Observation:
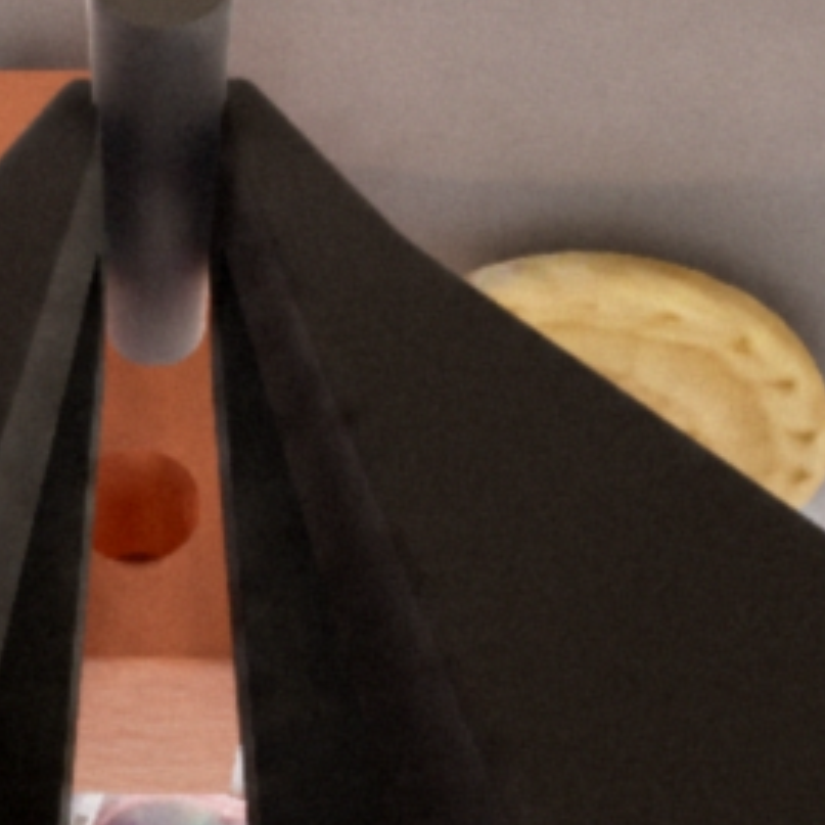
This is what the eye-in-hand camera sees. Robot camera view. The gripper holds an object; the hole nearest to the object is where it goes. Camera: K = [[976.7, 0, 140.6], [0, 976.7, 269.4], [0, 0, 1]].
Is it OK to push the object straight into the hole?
Not yet. Tilt the object's back end 8° to the far side, pivoting on its leading end. Shift the object 2.2 mm left and 6.3 mm to the near side. Then push it straight in.
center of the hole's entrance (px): (136, 503)
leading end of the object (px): (154, 331)
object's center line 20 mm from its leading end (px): (156, 211)
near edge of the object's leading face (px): (155, 374)
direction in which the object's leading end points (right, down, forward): [0.00, 0.58, 0.81]
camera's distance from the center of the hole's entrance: 11.9 cm
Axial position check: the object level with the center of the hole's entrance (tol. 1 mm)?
no
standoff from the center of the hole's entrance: 23.9 mm
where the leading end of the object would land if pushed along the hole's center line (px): (154, 457)
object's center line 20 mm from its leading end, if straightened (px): (155, 188)
